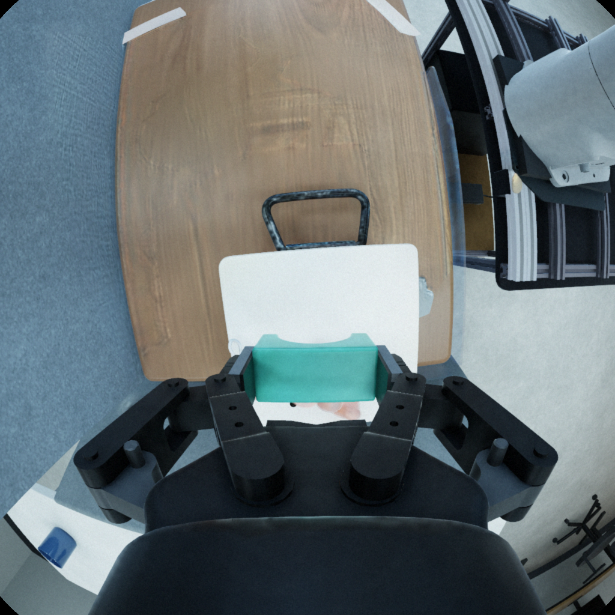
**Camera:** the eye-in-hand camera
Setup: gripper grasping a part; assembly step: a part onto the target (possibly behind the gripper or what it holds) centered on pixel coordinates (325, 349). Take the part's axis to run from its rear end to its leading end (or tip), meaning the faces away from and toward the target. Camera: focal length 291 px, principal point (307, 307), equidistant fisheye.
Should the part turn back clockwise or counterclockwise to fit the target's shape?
counterclockwise
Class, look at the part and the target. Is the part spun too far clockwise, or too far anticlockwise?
clockwise
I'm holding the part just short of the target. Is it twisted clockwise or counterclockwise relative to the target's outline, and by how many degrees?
Clockwise, 4 degrees.
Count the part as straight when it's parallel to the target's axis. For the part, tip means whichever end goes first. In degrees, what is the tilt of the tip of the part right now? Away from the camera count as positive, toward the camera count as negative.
+3°
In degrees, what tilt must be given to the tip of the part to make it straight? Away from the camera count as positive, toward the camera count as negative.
-3°
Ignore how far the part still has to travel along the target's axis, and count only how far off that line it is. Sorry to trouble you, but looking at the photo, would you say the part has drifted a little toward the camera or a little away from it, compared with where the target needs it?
toward
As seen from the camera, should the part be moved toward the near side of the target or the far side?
far
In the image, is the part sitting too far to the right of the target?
No
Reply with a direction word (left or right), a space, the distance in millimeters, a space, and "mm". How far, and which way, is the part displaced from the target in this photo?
left 7.2 mm
